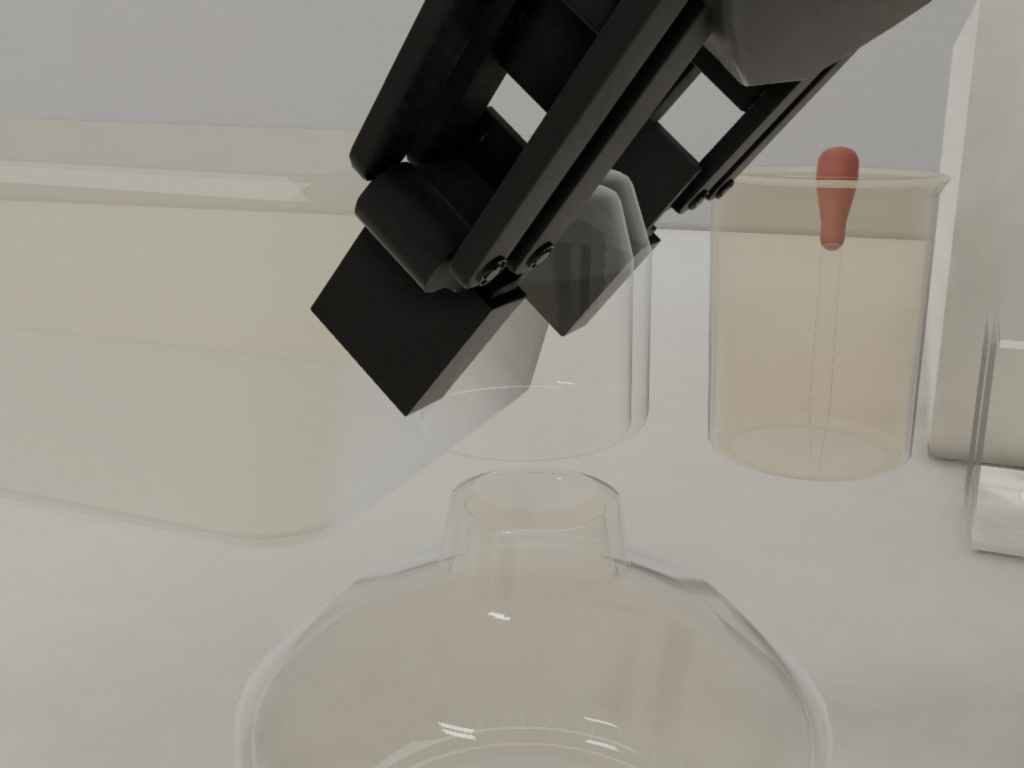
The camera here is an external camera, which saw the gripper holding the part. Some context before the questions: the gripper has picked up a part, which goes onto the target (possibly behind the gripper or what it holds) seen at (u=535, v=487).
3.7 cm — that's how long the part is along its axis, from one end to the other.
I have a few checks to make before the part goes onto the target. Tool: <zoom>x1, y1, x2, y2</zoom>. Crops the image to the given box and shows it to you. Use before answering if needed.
<zoom>330, 220, 710, 600</zoom>
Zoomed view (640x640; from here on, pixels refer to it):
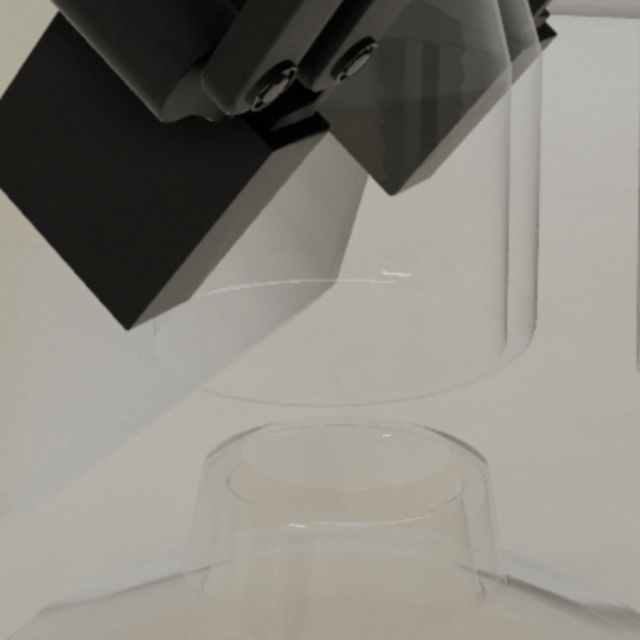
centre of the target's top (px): (345, 450)
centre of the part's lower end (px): (330, 343)
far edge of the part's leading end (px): (331, 287)
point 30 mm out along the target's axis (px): (348, 105)
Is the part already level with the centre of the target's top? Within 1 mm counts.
no
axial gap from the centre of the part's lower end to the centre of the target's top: 10 mm
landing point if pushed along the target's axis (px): (330, 457)
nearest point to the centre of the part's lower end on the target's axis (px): (346, 337)
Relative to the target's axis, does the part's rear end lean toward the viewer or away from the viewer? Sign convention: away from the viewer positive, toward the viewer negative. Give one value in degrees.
-0.7
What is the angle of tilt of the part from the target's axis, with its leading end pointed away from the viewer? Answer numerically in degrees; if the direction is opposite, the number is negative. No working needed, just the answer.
0.7
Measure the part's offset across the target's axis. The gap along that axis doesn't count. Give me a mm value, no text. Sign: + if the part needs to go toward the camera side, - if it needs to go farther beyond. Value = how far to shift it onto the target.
-2
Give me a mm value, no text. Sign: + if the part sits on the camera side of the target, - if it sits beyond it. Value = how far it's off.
2
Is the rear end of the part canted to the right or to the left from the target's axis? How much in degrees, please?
1.3 degrees left
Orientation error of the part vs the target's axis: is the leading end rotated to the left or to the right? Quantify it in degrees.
1.3 degrees right
